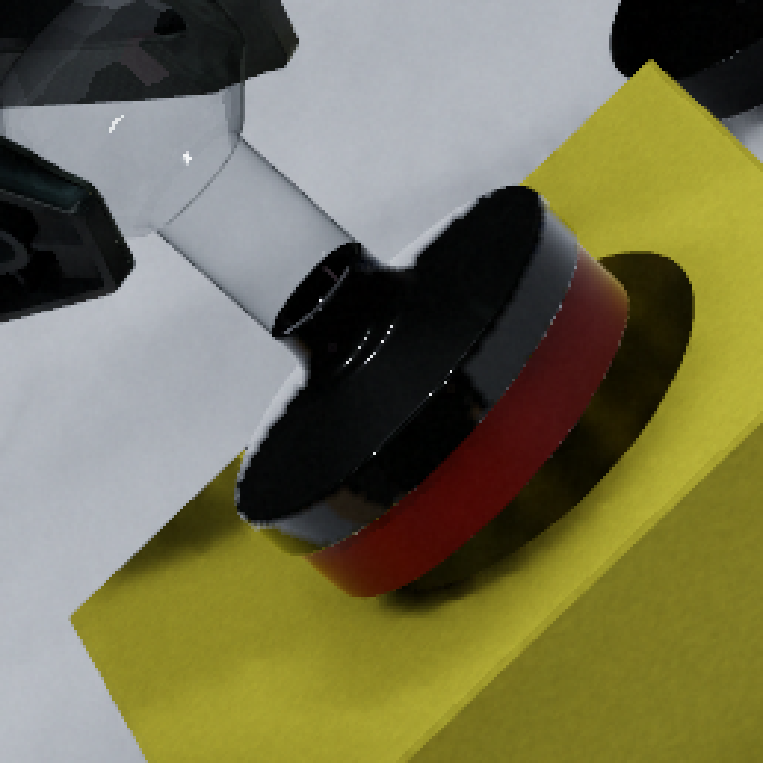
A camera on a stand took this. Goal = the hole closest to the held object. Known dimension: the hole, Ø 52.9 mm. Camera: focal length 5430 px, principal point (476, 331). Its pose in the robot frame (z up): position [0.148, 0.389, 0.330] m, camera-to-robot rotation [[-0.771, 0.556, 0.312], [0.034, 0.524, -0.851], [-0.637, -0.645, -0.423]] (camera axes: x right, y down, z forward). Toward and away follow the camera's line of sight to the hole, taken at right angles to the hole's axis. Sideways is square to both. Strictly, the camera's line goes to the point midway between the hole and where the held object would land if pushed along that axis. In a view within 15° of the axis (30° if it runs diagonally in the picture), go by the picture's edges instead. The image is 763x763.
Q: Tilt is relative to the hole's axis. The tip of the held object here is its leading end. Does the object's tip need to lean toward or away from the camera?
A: It needs to lean away from the camera.

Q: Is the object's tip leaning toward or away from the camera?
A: It's leaning toward the camera.

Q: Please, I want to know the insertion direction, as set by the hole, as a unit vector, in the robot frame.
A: [0.00, 0.00, -1.00]

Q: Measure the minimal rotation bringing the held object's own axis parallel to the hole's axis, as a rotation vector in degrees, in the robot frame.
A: [-6, -6, 0]

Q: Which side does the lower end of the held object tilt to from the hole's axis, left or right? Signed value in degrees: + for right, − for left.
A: 3

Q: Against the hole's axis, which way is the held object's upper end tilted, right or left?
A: left

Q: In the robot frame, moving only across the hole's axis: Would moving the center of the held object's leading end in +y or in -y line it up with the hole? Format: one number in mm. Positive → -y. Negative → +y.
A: 7.6

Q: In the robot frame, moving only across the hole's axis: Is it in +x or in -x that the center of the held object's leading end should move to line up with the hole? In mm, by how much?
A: -x, 2.5 mm

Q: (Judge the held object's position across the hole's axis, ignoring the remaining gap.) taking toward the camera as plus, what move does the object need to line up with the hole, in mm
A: -6.2 mm
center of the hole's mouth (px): (522, 418)
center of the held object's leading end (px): (481, 437)
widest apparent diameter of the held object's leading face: 414 px
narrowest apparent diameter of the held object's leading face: 126 px
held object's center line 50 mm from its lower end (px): (176, 164)
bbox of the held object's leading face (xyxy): [336, 278, 629, 598]
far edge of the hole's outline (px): (455, 353)
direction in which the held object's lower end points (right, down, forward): [0.71, 0.64, 0.29]
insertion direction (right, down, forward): [0.64, 0.65, 0.42]
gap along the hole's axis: 5.1 mm
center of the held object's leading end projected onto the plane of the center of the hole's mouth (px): (508, 464)
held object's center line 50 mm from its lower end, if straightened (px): (204, 160)
